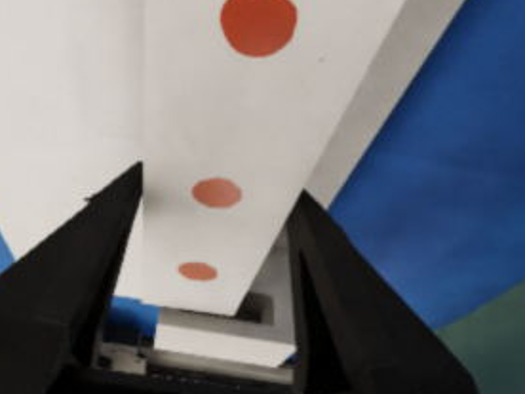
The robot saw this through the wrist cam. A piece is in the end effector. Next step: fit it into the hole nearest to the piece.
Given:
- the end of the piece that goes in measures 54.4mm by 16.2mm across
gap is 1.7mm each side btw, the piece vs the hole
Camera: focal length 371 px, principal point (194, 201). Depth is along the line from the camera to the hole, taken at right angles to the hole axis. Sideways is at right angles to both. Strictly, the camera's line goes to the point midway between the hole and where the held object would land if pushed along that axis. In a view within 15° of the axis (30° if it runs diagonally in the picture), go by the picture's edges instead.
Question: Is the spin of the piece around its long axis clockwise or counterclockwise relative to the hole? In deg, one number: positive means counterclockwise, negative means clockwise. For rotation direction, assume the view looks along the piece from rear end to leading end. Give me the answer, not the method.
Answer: 1

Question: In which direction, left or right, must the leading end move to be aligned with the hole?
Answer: right

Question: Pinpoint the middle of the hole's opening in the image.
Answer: (227, 302)

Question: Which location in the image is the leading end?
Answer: (189, 297)

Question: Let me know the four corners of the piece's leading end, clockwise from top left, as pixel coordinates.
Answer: (146, 278), (234, 290), (233, 316), (141, 303)

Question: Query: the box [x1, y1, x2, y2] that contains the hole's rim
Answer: [178, 280, 274, 326]

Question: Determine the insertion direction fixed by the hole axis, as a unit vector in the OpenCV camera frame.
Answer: [-0.13, 0.61, 0.78]

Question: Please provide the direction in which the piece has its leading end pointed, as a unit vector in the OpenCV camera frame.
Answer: [-0.12, 0.61, 0.79]

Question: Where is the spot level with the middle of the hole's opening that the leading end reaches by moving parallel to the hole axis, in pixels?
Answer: (188, 298)

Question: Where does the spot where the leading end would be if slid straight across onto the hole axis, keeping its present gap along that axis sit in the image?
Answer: (228, 301)
